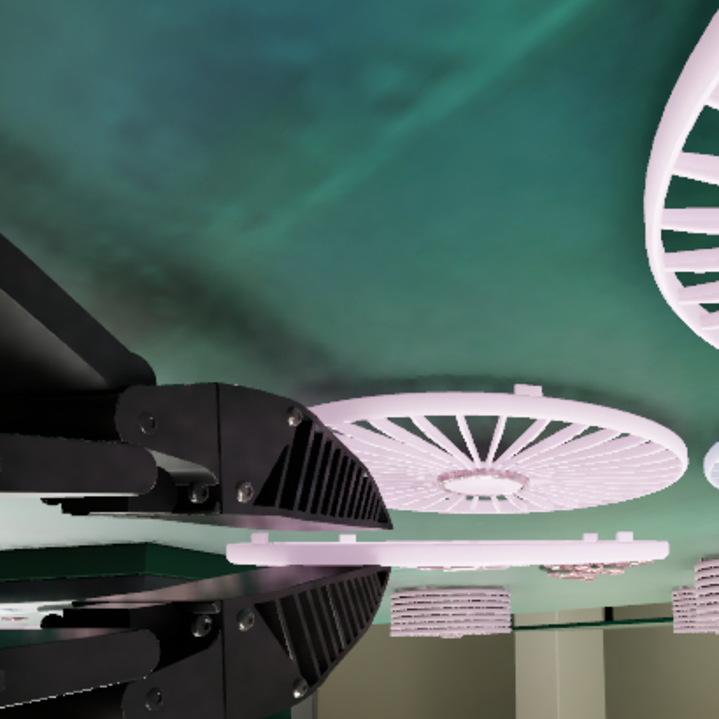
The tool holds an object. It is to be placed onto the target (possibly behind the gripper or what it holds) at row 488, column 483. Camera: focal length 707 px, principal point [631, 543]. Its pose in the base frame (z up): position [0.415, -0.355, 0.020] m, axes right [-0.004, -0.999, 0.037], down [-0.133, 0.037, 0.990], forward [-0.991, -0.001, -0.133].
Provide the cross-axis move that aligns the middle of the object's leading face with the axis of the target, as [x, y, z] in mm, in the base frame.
[0.6, -7.3, 0.0]

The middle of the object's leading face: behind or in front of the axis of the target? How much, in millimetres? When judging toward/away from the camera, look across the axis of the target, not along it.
Hard to tell from this view: probably between 4.0 mm in front and 9.0 mm behind. I'd look again from closer, or from another side.

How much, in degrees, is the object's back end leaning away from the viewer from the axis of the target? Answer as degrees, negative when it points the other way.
8

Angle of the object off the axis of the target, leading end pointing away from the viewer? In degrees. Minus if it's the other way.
-8

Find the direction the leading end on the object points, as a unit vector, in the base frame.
[0.14, -0.03, -0.99]

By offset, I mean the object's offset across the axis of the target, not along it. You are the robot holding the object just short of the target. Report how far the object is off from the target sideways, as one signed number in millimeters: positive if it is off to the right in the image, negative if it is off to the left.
-7.0 mm

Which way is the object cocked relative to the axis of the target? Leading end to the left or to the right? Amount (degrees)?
0°

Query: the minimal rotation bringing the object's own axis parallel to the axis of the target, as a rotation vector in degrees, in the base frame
[2, 8, 0]

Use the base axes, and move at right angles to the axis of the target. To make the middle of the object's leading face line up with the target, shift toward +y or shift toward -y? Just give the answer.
-y
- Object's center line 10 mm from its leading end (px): [463, 562]
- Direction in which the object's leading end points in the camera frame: [0.00, -1.00, -0.01]
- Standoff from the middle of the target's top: 15.4 mm
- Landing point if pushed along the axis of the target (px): [462, 489]
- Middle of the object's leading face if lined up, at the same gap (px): [483, 532]
